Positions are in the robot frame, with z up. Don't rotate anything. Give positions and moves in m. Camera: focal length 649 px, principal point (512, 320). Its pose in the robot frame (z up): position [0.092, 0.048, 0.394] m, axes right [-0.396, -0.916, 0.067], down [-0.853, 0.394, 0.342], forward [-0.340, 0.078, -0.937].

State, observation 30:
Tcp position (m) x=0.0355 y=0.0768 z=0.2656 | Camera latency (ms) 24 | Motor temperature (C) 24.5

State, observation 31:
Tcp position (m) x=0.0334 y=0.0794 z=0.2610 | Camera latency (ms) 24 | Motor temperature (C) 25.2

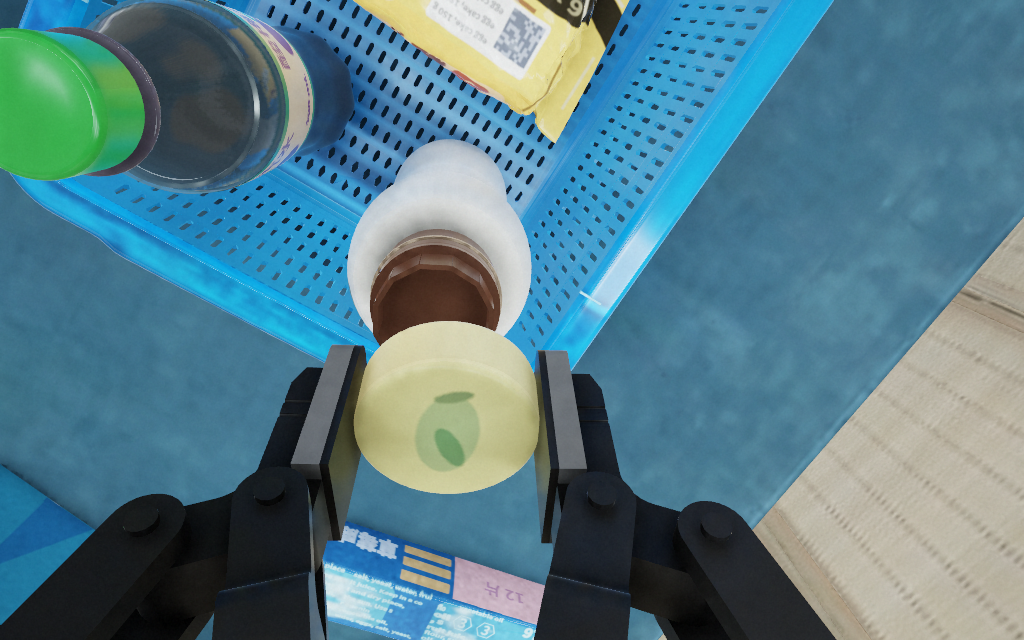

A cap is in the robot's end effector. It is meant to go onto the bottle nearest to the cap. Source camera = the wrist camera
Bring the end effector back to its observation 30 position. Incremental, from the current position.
x=0.0021 y=-0.0026 z=0.0046
